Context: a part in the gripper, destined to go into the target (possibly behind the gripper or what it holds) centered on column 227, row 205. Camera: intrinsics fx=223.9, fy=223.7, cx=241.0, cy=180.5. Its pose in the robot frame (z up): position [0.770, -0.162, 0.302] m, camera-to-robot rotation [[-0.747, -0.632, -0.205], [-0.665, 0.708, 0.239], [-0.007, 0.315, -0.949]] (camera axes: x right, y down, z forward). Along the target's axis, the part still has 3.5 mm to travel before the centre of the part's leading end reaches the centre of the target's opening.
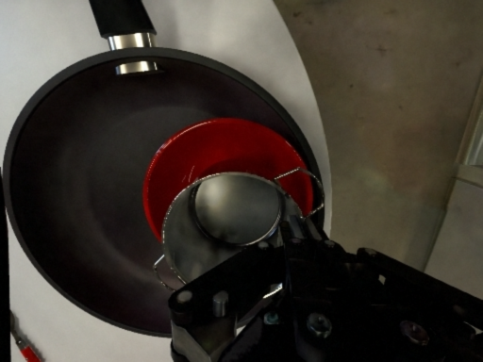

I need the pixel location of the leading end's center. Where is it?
(237, 205)

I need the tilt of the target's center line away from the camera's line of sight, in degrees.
25°

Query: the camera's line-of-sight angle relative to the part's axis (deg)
21°

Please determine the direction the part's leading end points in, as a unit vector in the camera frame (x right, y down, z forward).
[0.01, -0.25, 0.97]

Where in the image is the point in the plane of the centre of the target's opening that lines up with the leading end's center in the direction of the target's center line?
(237, 204)

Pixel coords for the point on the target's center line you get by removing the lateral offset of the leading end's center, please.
(227, 206)

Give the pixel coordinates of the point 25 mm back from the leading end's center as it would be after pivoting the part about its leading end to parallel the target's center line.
(236, 218)

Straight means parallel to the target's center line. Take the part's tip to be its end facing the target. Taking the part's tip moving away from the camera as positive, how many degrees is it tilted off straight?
4°

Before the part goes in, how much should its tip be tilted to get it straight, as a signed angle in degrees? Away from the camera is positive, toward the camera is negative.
-4°

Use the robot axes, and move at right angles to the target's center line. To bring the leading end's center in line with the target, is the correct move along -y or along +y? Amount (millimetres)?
+y, 7 mm

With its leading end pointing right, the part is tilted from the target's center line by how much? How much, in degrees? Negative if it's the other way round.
0

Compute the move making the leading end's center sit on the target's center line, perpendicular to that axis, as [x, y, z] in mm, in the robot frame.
[5.8, 7.0, 0.0]

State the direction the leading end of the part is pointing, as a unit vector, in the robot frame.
[-0.04, 0.05, -1.00]
